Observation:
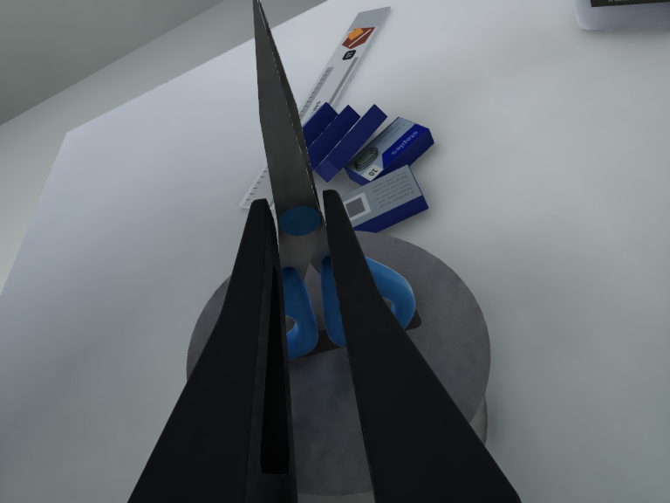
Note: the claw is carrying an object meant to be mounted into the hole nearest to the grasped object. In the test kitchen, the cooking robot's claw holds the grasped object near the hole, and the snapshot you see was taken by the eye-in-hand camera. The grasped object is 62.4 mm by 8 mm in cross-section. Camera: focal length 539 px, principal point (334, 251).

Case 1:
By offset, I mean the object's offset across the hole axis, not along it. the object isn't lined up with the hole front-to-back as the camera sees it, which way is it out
forward, toward the camera
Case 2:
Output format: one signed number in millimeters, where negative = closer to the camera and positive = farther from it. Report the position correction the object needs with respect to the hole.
3
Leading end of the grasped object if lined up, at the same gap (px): (334, 335)
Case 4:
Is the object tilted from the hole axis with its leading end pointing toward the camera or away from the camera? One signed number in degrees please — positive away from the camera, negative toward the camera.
7
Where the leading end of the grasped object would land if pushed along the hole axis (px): (326, 347)
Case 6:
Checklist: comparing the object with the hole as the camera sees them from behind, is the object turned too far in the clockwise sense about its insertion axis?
Yes
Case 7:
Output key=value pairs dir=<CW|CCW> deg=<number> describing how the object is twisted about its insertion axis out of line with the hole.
dir=CW deg=5
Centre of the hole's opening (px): (335, 337)
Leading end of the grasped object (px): (325, 345)
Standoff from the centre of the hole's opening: 2 mm
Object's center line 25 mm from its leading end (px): (318, 311)
